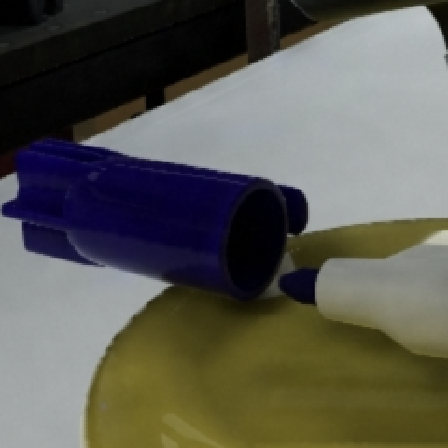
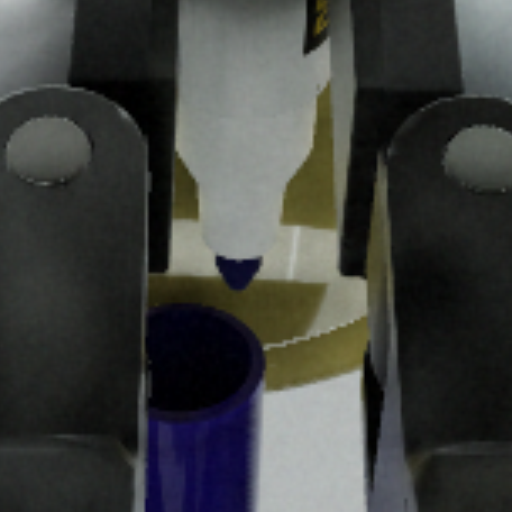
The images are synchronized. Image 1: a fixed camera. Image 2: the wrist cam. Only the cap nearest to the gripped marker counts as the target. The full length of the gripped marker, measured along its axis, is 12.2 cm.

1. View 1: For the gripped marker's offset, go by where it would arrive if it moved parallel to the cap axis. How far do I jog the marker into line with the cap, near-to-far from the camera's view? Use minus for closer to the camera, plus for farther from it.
+3 mm
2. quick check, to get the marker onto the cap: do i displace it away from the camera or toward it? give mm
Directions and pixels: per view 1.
away from the camera, 3 mm
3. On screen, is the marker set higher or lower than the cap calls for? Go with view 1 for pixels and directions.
lower
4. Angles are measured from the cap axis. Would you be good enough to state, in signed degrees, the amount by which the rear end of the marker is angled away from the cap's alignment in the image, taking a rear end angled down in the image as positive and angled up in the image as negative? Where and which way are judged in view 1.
-6°
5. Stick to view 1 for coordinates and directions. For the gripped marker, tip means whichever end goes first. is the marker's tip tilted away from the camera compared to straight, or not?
yes
